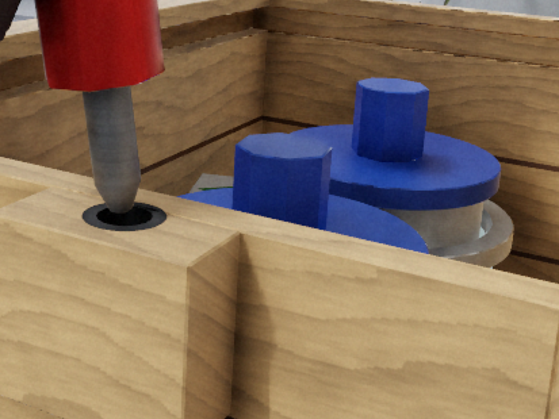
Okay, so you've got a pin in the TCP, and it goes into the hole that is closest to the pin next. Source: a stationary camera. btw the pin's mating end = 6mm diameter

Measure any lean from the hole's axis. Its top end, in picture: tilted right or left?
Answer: left
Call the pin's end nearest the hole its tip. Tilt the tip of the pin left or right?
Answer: Left
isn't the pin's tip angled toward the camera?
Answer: no
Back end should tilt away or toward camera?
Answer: away
